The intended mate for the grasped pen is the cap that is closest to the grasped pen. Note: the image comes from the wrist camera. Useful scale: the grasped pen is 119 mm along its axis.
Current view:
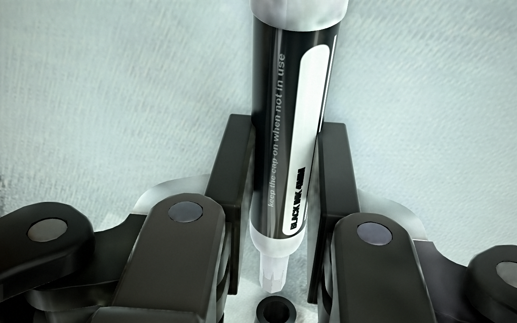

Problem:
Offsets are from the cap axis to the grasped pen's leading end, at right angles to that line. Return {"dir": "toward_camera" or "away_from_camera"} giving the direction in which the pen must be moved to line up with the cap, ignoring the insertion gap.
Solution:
{"dir": "away_from_camera"}
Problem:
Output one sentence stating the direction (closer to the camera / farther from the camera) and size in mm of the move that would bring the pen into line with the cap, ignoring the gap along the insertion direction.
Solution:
Move it 1.1 mm farther from the camera.
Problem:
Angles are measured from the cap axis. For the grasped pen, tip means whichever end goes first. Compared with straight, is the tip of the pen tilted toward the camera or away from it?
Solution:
The tip is tilted 9° away from the camera.
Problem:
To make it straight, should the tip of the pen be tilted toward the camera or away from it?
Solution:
The tip should be tilted 9° toward the camera.
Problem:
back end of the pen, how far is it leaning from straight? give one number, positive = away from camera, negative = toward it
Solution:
-9°
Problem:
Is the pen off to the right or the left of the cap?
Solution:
It's off to the left.
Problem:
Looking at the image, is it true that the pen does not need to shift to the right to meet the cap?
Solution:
No
